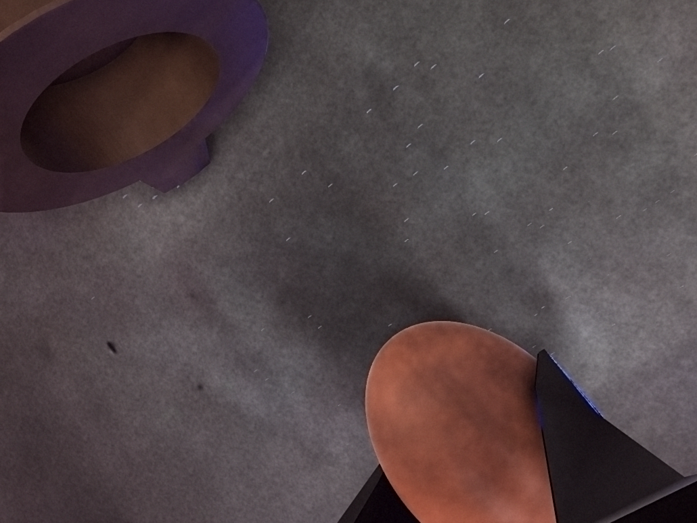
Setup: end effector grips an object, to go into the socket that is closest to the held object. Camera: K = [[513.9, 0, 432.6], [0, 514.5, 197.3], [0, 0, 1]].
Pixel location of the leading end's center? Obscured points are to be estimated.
[384, 344]

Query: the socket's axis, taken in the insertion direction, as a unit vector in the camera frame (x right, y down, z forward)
[-0.65, -0.75, 0.07]

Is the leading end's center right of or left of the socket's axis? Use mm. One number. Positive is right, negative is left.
8.9

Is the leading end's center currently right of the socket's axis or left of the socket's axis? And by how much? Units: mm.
Right, 8.9 mm

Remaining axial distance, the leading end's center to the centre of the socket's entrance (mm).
77.1 mm

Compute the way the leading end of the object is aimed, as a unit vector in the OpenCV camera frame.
[-0.73, -0.68, 0.03]

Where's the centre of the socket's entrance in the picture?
[132, 106]

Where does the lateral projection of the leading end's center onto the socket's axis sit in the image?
[355, 375]

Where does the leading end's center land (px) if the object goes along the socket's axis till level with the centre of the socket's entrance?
[176, 97]

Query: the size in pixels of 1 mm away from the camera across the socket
2.5

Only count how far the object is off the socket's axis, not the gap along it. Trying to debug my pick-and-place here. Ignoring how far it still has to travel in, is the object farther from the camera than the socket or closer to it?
Farther

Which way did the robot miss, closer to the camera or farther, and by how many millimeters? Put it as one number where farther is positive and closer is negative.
+6.7 mm

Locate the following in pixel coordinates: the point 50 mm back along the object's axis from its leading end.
[544, 496]

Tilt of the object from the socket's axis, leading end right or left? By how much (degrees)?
Left, 6.4°

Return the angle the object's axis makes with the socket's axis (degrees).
6.4°

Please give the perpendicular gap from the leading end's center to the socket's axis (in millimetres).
11.1 mm
